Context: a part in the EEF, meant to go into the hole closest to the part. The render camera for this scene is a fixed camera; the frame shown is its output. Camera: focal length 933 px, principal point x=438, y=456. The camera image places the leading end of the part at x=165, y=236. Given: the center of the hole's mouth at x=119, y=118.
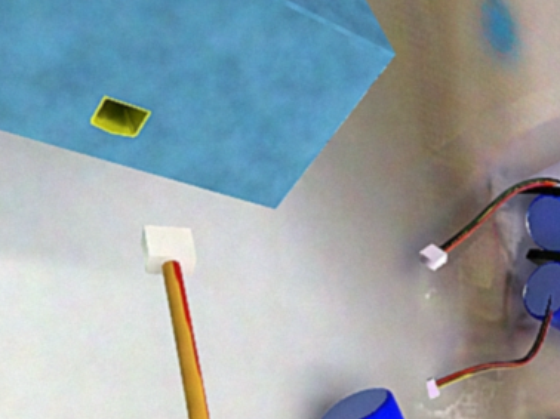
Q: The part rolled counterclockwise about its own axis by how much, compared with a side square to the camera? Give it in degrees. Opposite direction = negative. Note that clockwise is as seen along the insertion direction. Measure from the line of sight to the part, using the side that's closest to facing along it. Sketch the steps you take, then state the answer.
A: Across its leading end, its midline runs from x=141, y=235 to x=188, y=237
Square to the camera, that would run from x=142, y=240 to x=188, y=232
So it's rolled about 17° clockwise
Final answer: -17

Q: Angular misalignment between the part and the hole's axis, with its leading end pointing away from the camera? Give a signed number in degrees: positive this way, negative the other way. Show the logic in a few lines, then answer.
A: If it were straight, the part would be seen about 49° from end-on
It's seen about 41° from end-on
Its back end leans 49 - 41 = 8° closer to the camera, so its leading end points farther from the camera
Final answer: +8

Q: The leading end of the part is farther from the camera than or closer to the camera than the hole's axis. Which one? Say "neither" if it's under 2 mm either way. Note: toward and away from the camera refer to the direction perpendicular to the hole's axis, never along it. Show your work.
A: Leading end at x=165, y=236, hole at x=119, y=118
Gap along the axis ≈ 28.1 mm
Pushed straight in, it lands at x=109, y=82
Its miss has a component of 37.8 px closer to the camera
Scale that way ≈ 5.97 px/mm
Offset = 37.8 / 5.97 = 6.3 mm
Final answer: closer

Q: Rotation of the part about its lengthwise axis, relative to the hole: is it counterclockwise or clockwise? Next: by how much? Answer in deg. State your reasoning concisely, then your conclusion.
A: Across its leading end, its midline runs from x=141, y=235 to x=188, y=237
Matched to the hole, that would run from x=144, y=229 to x=185, y=243
So it's rolled about 20° counterclockwise
Final answer: counterclockwise, 20°
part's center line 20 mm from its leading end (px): x=192, y=354
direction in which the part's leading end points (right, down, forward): [-0.31, -0.79, 0.53]
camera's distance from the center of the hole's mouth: 14.8 cm
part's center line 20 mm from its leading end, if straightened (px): x=212, y=365
